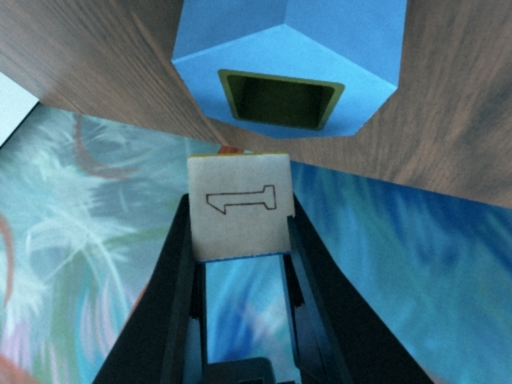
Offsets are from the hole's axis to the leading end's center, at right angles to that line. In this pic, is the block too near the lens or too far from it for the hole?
Too far
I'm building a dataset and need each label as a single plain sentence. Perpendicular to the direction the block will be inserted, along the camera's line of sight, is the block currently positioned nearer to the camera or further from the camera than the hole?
It is positioned further from the camera.
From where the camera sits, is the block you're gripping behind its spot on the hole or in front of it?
Behind
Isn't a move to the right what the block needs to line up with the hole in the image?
Yes
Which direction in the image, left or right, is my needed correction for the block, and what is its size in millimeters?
Right, 11.5 mm
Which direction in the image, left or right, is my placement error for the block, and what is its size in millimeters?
Left, 11.5 mm
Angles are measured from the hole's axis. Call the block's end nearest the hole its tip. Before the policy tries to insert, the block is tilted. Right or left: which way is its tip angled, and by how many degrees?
Left, 14 degrees
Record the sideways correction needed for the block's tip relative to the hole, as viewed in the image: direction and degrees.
Right, 14°
